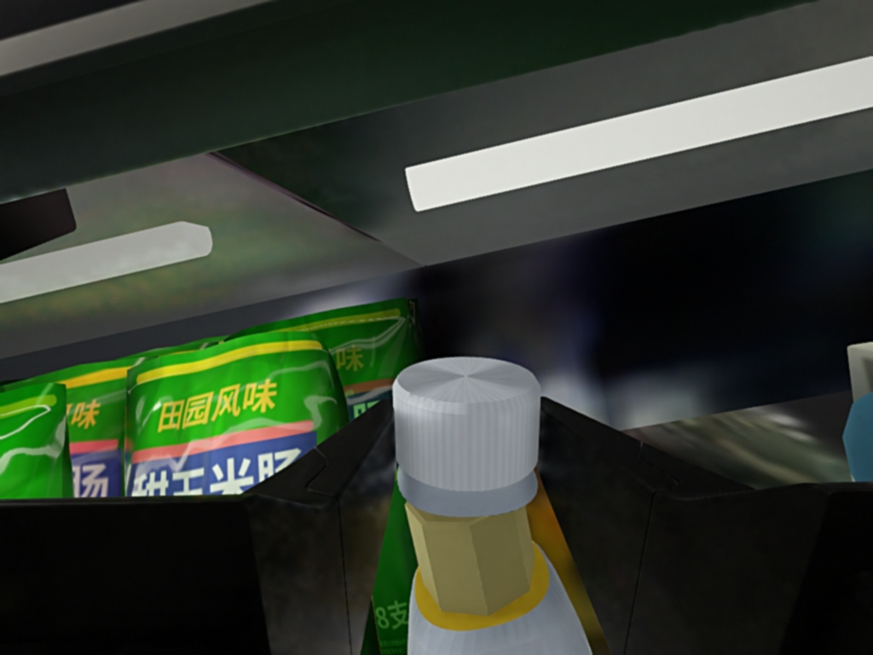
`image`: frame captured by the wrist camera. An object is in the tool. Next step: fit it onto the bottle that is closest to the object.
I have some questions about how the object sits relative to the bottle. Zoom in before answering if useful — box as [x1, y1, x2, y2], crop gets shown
[330, 330, 560, 560]
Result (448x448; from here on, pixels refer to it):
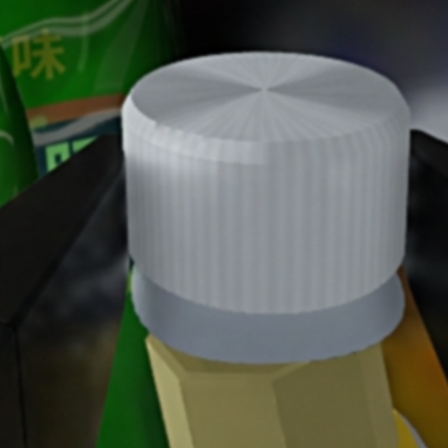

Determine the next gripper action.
Swing the object's top 10.8° left and 7.1° away from the camera, pivoting on its leading end. Move the object 1.9 mm left. Then guide it straight on.
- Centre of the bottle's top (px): (258, 313)
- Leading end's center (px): (264, 274)
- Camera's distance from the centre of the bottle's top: 11.5 cm
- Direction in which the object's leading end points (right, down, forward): [0.01, 0.98, 0.21]
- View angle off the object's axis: 58.1°
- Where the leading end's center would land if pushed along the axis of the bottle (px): (272, 312)
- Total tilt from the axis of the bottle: 12.9°
